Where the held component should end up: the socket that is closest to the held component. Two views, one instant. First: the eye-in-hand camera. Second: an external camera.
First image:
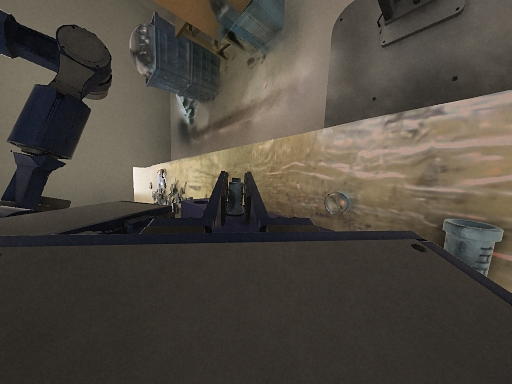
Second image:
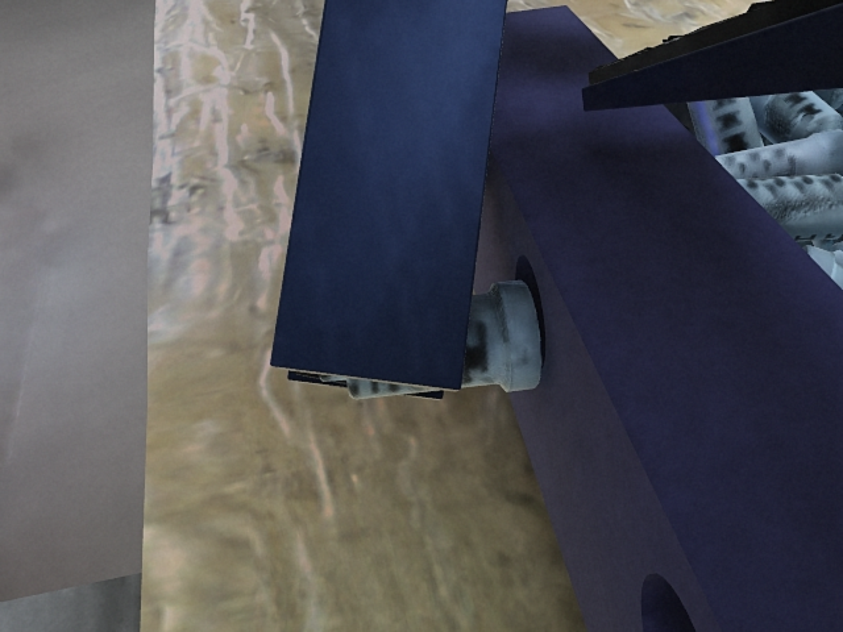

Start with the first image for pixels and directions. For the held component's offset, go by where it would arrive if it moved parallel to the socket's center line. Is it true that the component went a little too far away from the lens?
Yes

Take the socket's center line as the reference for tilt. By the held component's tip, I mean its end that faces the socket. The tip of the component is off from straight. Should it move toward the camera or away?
toward
